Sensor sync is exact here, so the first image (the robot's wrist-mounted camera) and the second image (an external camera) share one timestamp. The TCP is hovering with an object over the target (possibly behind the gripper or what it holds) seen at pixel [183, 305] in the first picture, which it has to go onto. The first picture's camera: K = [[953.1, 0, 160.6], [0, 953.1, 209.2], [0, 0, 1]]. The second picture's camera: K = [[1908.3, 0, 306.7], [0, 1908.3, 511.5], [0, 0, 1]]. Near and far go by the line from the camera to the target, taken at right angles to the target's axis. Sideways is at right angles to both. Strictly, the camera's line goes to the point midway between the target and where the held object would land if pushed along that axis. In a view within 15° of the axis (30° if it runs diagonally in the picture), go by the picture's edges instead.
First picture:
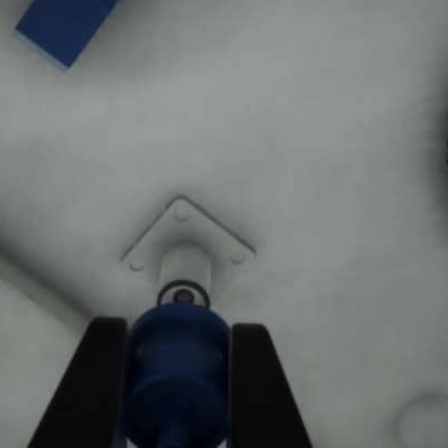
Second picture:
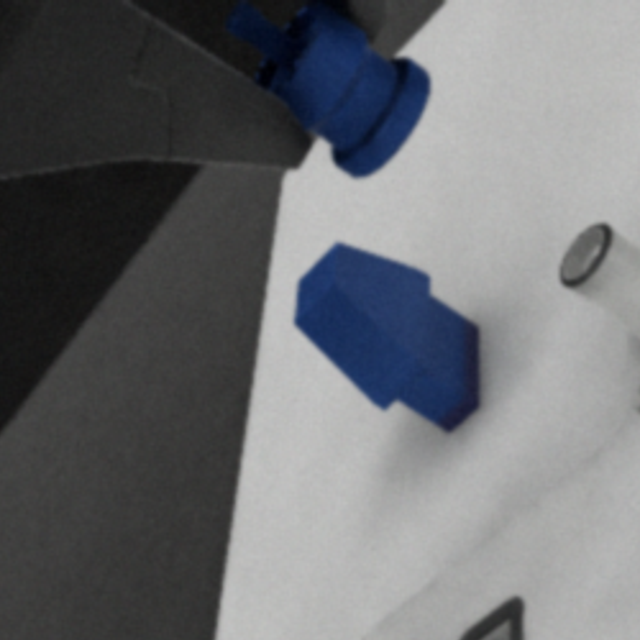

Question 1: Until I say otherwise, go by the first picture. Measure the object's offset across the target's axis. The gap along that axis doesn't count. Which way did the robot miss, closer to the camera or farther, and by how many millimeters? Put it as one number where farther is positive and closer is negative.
-7.6 mm
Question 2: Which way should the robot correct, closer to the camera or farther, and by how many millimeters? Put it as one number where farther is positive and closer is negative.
+7.6 mm
